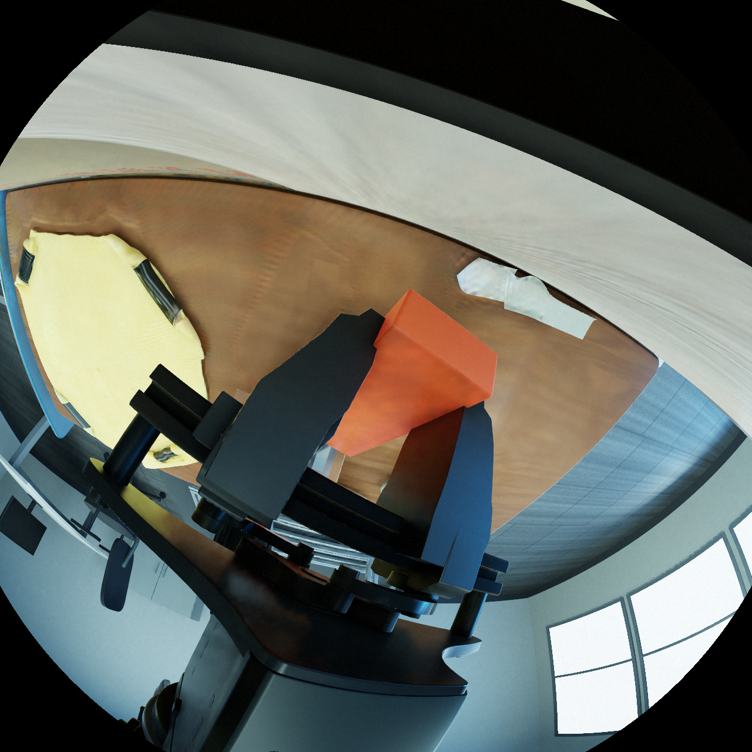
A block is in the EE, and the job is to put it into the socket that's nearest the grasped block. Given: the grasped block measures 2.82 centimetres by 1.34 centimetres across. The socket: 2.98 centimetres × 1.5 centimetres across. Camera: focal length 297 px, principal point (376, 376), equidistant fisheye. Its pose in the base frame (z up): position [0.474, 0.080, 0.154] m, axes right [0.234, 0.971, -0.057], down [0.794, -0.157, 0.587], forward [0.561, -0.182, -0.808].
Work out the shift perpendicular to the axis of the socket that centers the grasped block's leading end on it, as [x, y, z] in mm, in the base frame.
[-2.7, -10.4, 9.4]
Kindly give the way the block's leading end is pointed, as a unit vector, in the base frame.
[0.65, -0.64, -0.41]
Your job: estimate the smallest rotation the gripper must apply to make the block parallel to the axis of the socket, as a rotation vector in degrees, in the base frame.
[3, 1, 3]
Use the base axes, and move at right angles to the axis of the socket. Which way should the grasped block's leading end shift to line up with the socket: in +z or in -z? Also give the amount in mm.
+z, 9.4 mm
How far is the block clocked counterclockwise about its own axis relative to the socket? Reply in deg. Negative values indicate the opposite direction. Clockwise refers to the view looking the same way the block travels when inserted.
-7
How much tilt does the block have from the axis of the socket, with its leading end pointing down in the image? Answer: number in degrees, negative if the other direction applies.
2
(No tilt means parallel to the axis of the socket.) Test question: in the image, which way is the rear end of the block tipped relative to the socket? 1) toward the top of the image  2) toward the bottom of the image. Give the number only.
1
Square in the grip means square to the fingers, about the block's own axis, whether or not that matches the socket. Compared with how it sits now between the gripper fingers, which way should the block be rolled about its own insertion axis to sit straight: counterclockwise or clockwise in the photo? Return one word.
clockwise
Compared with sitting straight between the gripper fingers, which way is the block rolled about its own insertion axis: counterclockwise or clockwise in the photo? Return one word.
counterclockwise
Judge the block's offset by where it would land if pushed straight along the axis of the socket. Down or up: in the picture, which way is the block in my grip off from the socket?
up
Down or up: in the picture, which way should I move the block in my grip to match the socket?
down
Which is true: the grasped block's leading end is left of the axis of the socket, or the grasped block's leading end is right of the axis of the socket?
right
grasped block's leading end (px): (329, 430)
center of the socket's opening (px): (299, 447)
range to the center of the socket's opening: 14.7 cm
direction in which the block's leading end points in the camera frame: [-0.44, 0.38, 0.81]
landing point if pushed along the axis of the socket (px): (324, 435)
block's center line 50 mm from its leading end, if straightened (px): (369, 399)
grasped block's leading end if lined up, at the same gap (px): (303, 443)
